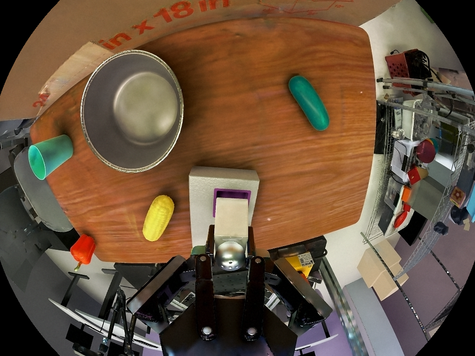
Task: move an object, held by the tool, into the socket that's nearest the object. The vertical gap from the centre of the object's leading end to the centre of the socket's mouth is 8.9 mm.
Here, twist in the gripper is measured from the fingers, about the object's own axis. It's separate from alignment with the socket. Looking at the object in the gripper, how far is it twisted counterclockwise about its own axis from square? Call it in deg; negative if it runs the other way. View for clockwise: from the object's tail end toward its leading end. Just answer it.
0

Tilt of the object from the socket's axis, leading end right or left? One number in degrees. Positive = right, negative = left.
3

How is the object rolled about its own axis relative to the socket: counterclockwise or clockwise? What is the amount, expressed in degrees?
Counterclockwise, 3 deg

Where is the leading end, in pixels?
(231, 210)

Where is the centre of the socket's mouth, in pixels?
(231, 204)

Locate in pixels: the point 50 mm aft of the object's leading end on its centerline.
(230, 242)

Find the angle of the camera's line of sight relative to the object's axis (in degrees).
36 deg

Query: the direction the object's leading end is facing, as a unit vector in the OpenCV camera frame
[-0.01, -0.43, 0.90]

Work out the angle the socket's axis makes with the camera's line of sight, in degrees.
36 deg

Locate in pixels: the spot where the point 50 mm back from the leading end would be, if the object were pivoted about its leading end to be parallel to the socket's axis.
(233, 243)

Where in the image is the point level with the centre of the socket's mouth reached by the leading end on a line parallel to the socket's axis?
(231, 206)
